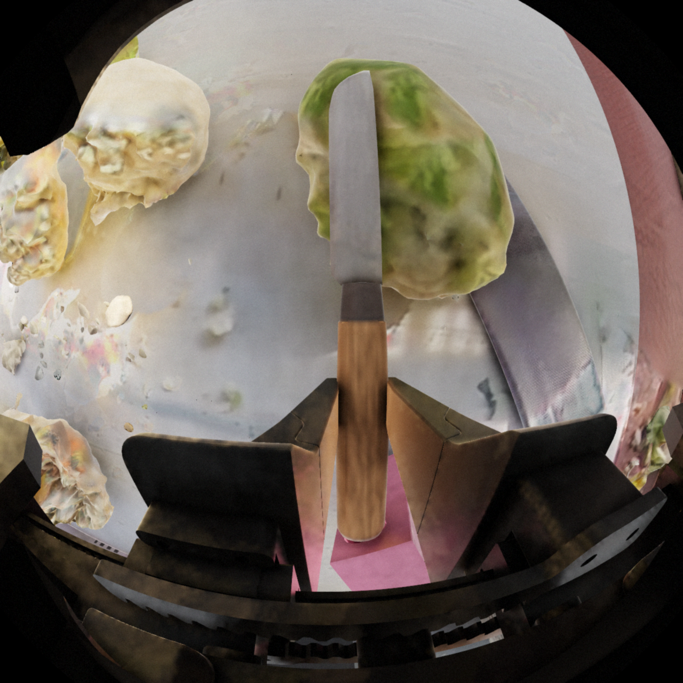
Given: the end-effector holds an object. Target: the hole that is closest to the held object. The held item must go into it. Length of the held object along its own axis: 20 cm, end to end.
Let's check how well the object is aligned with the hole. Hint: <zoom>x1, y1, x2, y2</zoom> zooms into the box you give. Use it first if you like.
<zoom>230, 370, 460, 600</zoom>
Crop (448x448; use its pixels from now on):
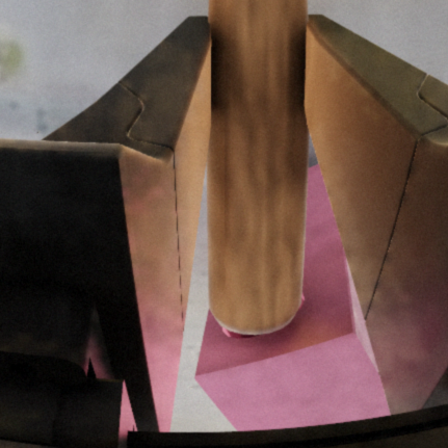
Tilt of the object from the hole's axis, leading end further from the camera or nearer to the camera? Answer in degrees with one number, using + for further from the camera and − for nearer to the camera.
14
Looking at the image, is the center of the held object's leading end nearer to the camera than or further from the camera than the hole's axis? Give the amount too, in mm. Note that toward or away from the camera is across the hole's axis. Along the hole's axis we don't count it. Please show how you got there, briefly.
Leading end at (254, 318), hole at (262, 312)
Gap along the axis ≈ 4.7 mm
Pushed straight in, it lands at (262, 330)
Its miss has a component of 15.3 px nearer to the camera
Scale that way ≈ 2.35 px/mm
Offset = 15.3 / 2.35 = 6.5 mm
So: Nearer, 6.5 mm
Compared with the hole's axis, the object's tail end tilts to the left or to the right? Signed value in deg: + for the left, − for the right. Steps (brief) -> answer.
Leading end at (254, 318)
50 mm back along its center line: (256, 140)
If it were straight, that would be at (153, 151)
The difference has a component of 92.4 px to the right
At about 4.93 px/mm, that's 92.4 / 4.93 = 18.7 mm
Its tail end leans asin(18.7 / 50) = 22° that way, so its leading end points to the left
So: -22
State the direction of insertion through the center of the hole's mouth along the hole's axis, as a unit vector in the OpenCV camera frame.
[0.44, 0.90, 0.04]
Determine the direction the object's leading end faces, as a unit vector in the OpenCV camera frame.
[0.02, 0.99, 0.15]
